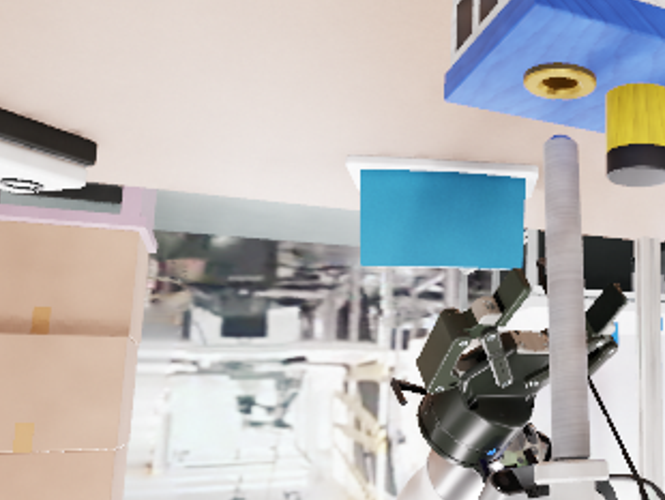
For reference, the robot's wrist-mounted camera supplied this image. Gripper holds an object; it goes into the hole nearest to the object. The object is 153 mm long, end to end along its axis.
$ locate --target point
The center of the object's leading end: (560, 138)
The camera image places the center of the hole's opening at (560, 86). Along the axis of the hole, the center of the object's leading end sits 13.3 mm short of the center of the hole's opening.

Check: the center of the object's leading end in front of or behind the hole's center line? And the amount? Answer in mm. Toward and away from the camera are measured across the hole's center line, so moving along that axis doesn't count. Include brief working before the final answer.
Leading end at (560, 138), hole at (560, 86)
Gap along the axis ≈ 13.3 mm
Pushed straight in, it lands at (560, 83)
Its miss has a component of 2.7 px toward the viewer
Scale that way ≈ 1.76 px/mm
Offset = 2.7 / 1.76 = 1.5 mm
Answer: In front, 1.5 mm
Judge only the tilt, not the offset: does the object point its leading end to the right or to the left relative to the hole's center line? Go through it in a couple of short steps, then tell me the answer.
Leading end at (560, 138)
50 mm back along its center line: (567, 354)
If it were straight, that would be at (559, 357)
The difference has a component of 8.4 px to the right
At about 4.67 px/mm, that's 8.4 / 4.67 = 1.8 mm
Its rear end leans asin(1.8 / 50) = 2° that way, so its leading end points to the left
Answer: Left
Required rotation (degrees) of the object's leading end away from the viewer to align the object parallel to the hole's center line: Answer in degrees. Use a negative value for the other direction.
-6
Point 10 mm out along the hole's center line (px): (559, 127)
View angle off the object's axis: 64°
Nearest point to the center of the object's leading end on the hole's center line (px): (559, 140)
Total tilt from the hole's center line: 7°
